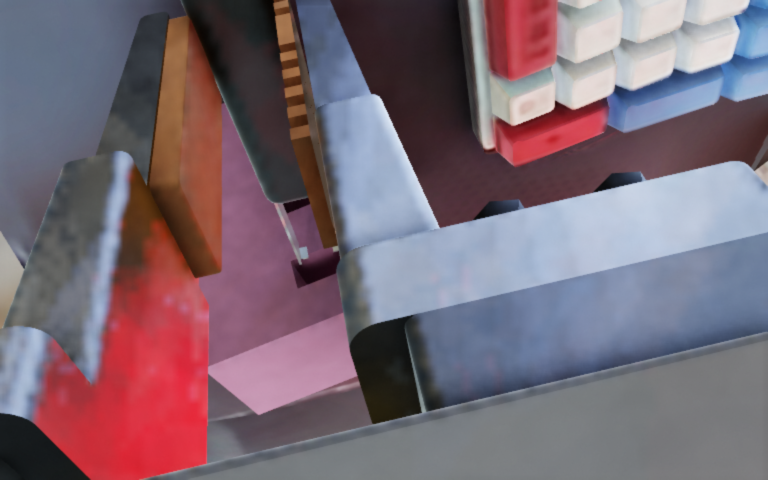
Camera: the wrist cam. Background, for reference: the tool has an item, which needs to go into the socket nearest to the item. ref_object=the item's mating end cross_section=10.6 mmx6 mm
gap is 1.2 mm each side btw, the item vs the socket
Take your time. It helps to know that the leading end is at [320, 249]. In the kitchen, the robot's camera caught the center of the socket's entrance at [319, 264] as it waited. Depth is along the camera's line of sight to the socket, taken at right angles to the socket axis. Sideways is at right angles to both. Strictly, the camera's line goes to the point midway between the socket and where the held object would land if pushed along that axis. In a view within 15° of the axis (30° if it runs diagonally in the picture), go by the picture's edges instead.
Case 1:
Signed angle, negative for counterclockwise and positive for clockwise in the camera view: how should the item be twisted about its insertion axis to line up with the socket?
-5°
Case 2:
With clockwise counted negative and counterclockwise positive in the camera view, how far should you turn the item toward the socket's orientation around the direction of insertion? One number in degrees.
+5°
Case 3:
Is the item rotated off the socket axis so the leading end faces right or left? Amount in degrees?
left, 6°
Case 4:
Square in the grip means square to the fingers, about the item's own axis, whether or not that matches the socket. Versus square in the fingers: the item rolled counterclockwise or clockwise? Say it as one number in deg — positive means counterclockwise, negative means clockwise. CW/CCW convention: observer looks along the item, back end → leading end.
+1
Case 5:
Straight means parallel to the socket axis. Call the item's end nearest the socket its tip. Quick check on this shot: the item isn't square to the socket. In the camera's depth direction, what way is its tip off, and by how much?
Away from the camera, 8°
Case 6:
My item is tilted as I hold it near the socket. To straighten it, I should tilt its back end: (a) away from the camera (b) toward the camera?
a
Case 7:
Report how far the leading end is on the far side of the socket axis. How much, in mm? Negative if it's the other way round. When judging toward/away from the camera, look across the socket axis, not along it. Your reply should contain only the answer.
+1.9
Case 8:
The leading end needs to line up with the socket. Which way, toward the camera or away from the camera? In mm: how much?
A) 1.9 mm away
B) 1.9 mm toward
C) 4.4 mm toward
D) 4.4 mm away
B
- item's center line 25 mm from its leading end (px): [299, 189]
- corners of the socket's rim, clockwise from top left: [290, 261], [340, 241], [348, 268], [297, 288]
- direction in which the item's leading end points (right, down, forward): [0.09, 0.50, 0.86]
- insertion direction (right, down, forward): [0.25, 0.54, 0.81]
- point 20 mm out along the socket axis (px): [288, 217]
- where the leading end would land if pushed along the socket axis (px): [323, 254]
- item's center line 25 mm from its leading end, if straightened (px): [280, 186]
